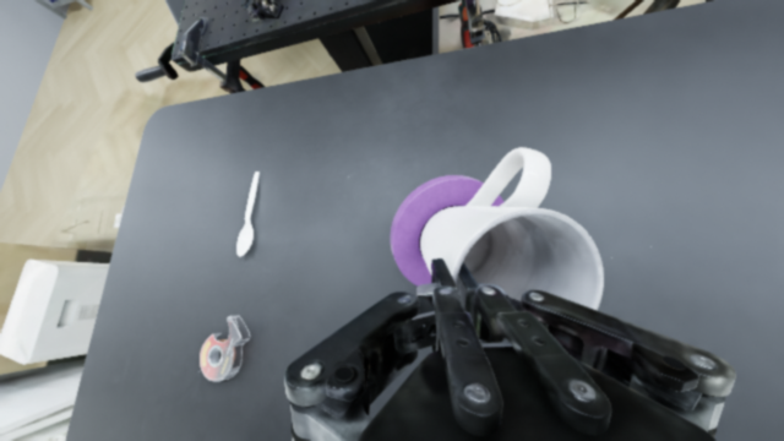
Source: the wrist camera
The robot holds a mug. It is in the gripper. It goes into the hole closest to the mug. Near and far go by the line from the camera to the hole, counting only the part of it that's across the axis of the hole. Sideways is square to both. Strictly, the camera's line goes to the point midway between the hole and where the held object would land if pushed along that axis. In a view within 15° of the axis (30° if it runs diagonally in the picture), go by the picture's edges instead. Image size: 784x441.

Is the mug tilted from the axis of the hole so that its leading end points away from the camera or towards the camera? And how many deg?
Away, 14°

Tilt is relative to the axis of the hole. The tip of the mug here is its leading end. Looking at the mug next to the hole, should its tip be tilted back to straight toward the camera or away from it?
Its tip should be tilted back toward the camera.

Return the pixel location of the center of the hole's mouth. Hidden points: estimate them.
x=453, y=239

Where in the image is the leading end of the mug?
x=455, y=242

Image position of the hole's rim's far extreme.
x=473, y=260

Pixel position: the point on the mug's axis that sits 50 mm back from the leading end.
x=474, y=254

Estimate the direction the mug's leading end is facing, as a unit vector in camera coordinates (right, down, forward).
[-0.08, -0.12, 0.99]

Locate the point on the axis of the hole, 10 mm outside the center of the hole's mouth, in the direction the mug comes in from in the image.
x=457, y=243

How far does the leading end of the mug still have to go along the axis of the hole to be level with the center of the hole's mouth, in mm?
12.0 mm

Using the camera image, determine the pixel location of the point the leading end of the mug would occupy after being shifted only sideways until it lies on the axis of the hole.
x=458, y=244

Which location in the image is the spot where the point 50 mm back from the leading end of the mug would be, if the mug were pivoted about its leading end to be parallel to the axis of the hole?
x=480, y=267

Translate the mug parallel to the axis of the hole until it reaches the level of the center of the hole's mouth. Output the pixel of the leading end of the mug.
x=451, y=237
